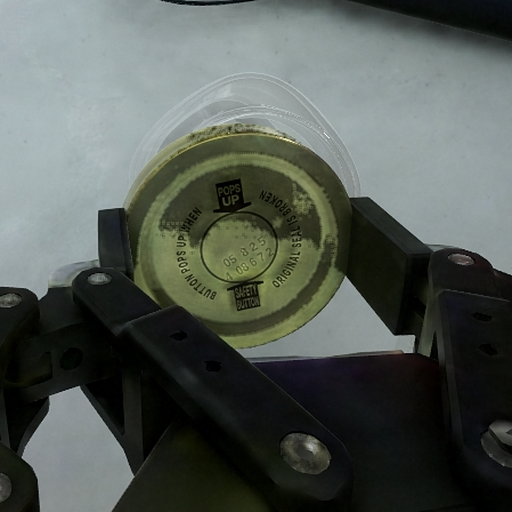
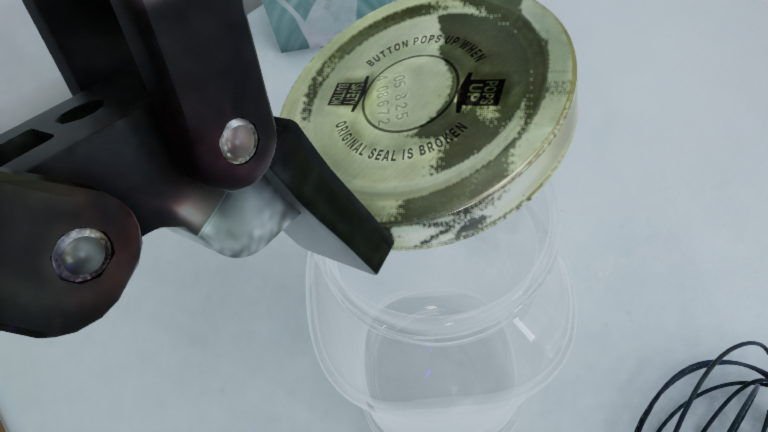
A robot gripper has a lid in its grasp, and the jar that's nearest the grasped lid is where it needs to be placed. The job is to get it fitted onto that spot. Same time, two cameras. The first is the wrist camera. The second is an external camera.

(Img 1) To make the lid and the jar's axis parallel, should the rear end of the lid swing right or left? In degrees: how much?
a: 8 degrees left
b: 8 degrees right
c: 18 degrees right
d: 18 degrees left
a
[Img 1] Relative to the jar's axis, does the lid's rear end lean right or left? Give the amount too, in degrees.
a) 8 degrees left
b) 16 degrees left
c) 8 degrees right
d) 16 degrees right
c
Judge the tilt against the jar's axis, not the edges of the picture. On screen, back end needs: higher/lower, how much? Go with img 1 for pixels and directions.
Higher, 12°
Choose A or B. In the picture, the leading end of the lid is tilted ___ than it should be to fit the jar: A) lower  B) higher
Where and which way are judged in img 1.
B
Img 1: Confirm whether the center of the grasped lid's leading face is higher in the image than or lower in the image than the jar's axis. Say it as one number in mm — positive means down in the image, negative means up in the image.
+7.0
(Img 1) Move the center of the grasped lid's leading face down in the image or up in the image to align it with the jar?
up
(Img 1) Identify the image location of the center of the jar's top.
(259, 202)
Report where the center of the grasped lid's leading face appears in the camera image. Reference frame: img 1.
(229, 233)
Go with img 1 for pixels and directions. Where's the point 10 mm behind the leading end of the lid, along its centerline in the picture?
(237, 247)
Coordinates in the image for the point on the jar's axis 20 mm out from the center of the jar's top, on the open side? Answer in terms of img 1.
(270, 212)
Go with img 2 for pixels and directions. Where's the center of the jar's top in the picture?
(430, 205)
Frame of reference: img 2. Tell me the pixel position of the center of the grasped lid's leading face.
(424, 122)
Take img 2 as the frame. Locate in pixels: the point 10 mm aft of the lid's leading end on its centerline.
(410, 91)
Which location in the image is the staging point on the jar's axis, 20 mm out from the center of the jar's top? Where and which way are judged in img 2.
(427, 152)
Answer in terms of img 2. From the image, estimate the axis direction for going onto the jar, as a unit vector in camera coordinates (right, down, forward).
[0.11, 0.52, 0.85]
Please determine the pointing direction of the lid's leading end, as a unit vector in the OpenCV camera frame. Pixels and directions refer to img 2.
[0.36, 0.49, 0.80]
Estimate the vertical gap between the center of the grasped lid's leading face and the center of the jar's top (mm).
15.3 mm
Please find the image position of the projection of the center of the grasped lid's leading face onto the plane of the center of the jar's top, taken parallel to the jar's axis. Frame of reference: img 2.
(426, 163)
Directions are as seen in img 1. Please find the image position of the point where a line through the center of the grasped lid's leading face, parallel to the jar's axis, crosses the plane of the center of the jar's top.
(225, 224)
